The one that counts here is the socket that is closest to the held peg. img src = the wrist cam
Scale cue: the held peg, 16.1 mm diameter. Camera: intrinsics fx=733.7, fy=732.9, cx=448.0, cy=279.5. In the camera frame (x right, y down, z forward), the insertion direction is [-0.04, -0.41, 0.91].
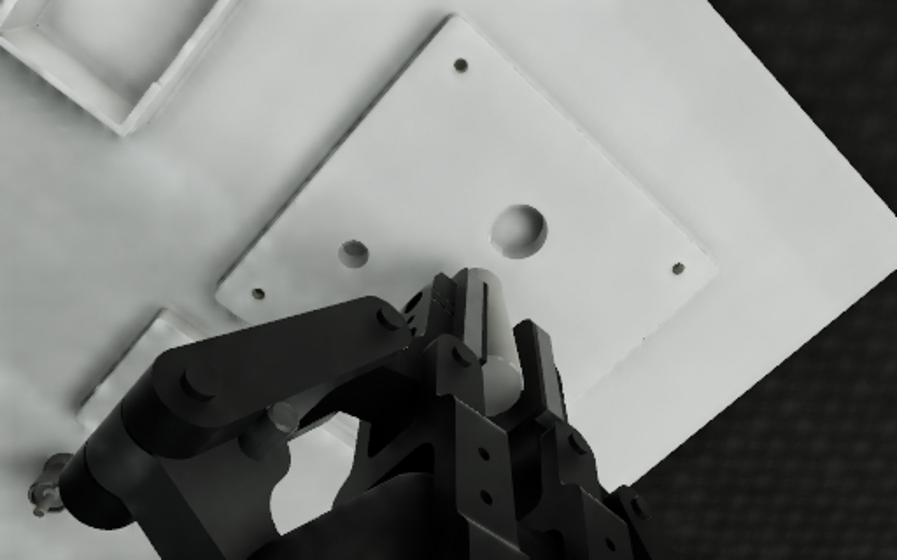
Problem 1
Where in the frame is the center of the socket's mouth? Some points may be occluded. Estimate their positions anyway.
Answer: [518, 232]
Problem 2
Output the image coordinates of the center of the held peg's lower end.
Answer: [475, 293]
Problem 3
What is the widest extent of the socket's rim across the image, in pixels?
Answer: 59
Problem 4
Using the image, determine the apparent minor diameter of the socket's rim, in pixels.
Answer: 54
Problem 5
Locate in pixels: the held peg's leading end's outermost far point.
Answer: [482, 317]
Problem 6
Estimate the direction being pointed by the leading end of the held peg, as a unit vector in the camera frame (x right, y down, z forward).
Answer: [-0.03, -0.42, 0.91]
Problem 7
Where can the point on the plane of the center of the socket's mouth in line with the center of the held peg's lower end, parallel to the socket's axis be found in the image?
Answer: [472, 273]
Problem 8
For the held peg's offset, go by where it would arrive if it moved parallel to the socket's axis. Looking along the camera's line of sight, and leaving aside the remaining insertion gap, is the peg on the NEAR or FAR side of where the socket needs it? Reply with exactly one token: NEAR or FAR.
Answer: FAR
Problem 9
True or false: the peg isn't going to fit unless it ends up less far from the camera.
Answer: True
